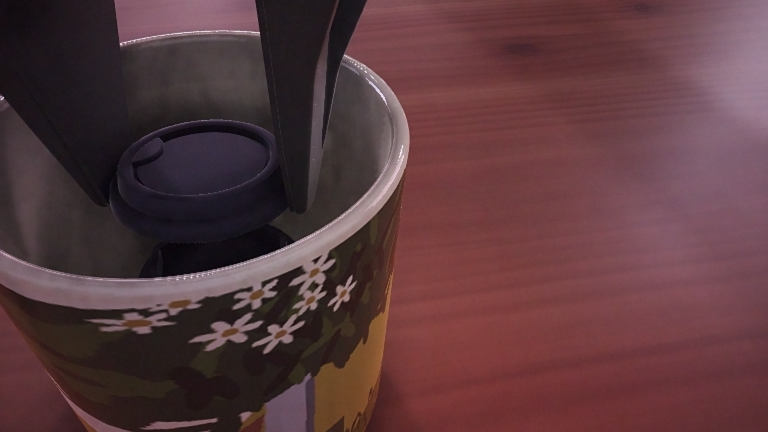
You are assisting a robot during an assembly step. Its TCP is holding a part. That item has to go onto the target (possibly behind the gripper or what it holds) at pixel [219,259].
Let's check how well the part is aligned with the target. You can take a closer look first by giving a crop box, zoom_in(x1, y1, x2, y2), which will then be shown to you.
zoom_in(30, 142, 320, 432)
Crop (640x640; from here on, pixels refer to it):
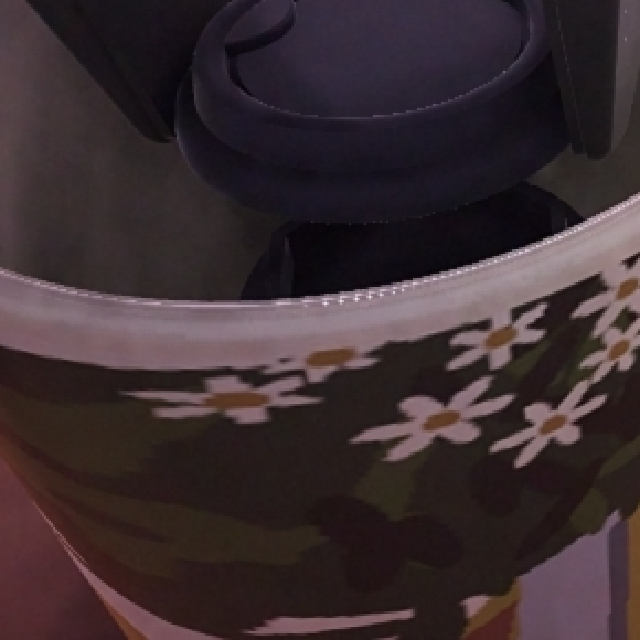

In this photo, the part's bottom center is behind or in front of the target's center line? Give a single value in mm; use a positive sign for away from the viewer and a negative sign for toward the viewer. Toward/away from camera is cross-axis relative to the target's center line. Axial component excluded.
+2.6

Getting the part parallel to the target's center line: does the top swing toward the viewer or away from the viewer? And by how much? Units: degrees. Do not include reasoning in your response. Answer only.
Toward, 5°
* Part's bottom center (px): (391, 101)
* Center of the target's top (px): (418, 259)
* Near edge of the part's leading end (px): (417, 219)
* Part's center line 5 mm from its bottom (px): (383, 53)
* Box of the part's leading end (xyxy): [177, 2, 594, 225]
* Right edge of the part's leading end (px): (589, 69)
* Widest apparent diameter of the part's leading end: 419 px
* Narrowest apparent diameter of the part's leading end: 217 px
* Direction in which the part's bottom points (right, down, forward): [-0.01, 0.81, 0.58]

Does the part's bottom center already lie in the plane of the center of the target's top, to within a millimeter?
No
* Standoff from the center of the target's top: 17.3 mm
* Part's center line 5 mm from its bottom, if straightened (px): (381, 56)
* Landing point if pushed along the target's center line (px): (420, 240)
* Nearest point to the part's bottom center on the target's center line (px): (389, 119)
